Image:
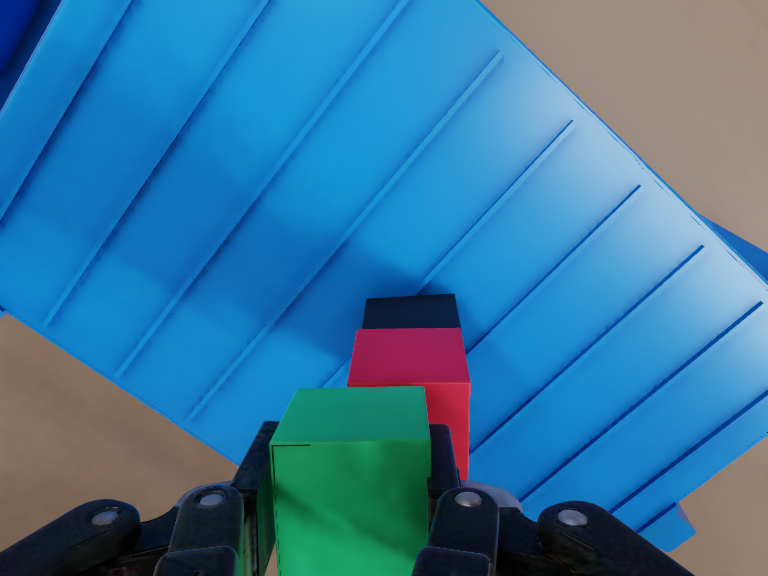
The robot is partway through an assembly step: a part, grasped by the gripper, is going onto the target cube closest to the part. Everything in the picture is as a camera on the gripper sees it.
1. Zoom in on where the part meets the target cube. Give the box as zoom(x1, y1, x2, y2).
zoom(150, 176, 550, 576)
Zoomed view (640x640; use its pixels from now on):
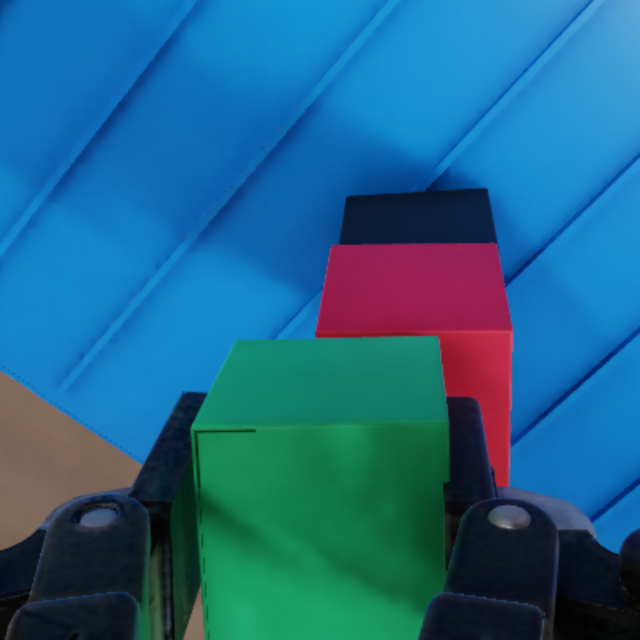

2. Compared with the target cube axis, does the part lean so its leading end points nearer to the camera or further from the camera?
Further

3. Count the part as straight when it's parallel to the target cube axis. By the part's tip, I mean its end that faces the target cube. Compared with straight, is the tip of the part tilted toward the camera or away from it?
The tip is tilted 12° away from the camera.

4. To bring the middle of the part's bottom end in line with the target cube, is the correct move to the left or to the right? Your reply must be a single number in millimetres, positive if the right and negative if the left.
13.3

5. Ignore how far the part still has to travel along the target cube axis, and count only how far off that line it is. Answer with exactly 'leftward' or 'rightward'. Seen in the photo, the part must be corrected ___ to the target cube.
rightward

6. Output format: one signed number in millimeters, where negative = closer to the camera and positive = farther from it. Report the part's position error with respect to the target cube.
-1.4

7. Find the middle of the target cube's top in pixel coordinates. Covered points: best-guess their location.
(415, 413)

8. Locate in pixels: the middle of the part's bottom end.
(339, 433)

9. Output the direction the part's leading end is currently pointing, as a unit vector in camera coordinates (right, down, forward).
[0.03, -0.17, 0.99]

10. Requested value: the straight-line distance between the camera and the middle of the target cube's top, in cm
17.8 cm

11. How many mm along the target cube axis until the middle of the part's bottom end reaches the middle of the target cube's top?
8.8 mm
